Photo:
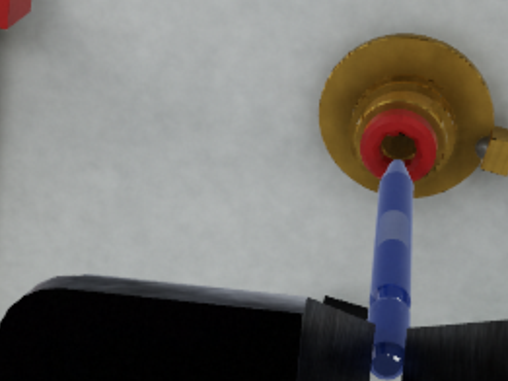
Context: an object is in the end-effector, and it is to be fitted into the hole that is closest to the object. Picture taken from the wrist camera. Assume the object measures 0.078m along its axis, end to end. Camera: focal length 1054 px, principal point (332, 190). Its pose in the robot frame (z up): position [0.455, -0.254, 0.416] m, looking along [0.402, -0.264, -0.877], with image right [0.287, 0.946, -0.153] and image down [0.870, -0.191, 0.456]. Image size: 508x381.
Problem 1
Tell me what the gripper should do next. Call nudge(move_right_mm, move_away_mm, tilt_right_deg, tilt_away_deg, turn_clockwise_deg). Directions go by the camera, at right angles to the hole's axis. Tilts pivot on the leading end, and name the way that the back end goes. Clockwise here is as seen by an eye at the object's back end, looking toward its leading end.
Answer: nudge(-0.7, -2.3, -4, 1, 0)
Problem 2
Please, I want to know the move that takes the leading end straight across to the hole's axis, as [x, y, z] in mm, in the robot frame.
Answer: [-2.4, 0.4, 0.0]
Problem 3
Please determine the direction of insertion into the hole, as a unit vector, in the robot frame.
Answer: [0.00, 0.00, -1.00]
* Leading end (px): (397, 165)
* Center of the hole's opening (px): (397, 152)
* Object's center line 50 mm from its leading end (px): (391, 279)
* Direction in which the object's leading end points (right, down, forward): [0.08, -0.46, 0.89]
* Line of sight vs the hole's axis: 26 degrees
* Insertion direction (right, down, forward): [0.15, -0.46, 0.88]
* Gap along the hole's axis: 2.3 mm
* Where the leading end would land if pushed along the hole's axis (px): (398, 161)
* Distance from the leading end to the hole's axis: 2.4 mm
